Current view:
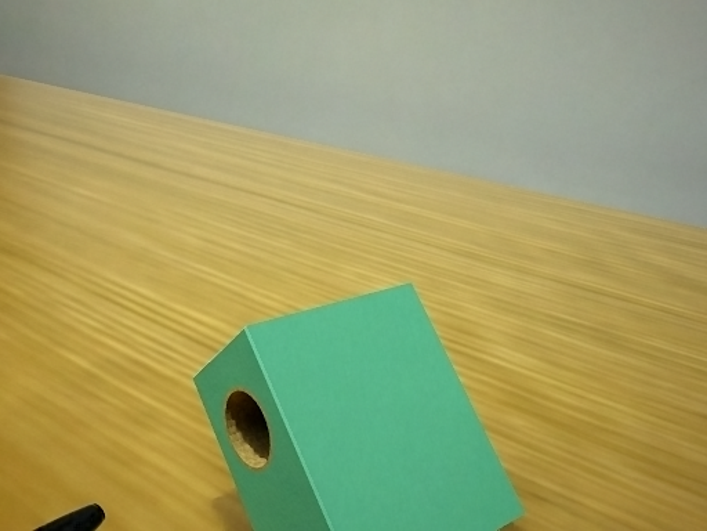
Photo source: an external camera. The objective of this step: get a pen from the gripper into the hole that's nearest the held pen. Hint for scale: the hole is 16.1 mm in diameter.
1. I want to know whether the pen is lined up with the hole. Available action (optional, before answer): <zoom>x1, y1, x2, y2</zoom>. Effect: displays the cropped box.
<zoom>0, 171, 360, 531</zoom>
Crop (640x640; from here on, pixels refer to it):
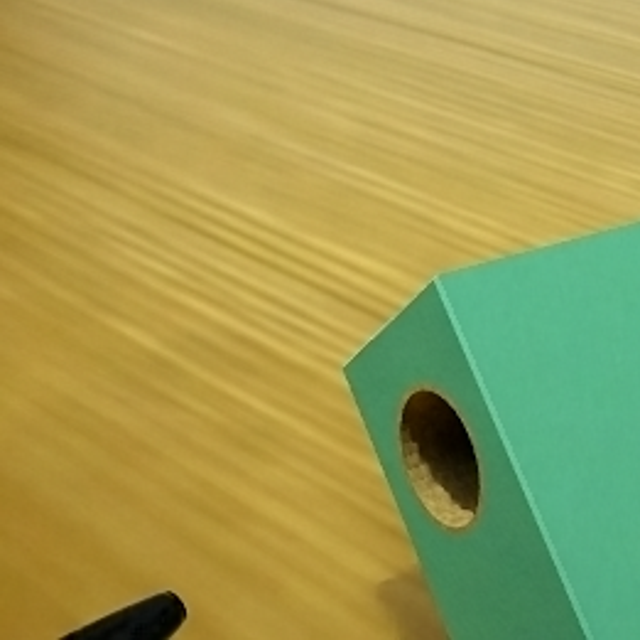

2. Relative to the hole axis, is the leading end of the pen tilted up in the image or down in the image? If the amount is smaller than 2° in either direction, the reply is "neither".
Up

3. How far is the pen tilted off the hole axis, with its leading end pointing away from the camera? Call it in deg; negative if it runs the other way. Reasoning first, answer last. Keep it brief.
If it were straight, the pen would be seen about 71° from end-on
It's seen about 65° from end-on
Its back end leans 71 - 65 = 6° closer to the camera, so its leading end points farther from the camera
=> 6

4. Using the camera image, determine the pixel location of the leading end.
(179, 603)

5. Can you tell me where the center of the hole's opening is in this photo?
(438, 458)

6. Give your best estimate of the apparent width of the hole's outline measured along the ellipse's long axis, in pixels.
142

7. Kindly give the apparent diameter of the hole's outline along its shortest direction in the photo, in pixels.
70

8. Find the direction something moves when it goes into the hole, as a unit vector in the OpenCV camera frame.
[0.75, -0.17, 0.64]

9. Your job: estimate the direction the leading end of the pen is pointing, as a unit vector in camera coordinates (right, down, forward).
[0.58, -0.35, 0.73]

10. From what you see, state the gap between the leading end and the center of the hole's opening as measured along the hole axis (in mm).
33.0

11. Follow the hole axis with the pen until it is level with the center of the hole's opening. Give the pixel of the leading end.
(454, 497)

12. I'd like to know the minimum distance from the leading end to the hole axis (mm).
4.8
